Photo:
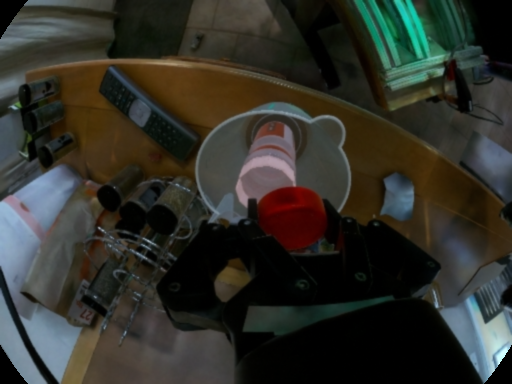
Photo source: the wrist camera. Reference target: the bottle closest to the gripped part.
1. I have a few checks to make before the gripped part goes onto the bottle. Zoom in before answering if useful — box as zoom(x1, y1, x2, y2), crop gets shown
zoom(170, 100, 340, 270)
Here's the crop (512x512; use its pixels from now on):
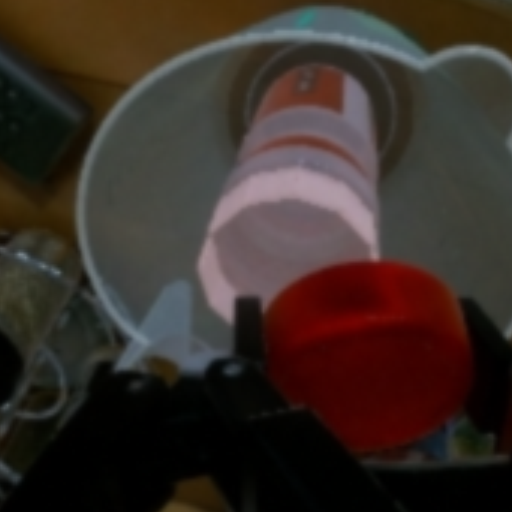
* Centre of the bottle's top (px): (288, 276)
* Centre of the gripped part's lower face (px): (360, 337)
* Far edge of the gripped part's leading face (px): (350, 398)
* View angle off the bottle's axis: 34 degrees
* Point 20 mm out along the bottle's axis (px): (281, 324)
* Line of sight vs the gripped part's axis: 49 degrees
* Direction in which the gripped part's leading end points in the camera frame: [0.01, -0.68, 0.73]
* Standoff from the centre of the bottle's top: 7 mm
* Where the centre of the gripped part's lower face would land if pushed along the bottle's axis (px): (360, 321)
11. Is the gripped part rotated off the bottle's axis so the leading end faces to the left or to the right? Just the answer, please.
Left
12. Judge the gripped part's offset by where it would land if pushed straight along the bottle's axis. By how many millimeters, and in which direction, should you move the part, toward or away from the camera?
13 mm toward the camera
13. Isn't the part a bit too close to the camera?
No
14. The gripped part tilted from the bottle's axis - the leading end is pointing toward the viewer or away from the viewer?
Toward
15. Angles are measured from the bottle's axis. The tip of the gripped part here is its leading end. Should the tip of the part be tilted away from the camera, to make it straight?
Yes
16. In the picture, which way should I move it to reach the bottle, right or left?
left
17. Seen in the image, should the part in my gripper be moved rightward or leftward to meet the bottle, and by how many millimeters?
Leftward, 20 mm
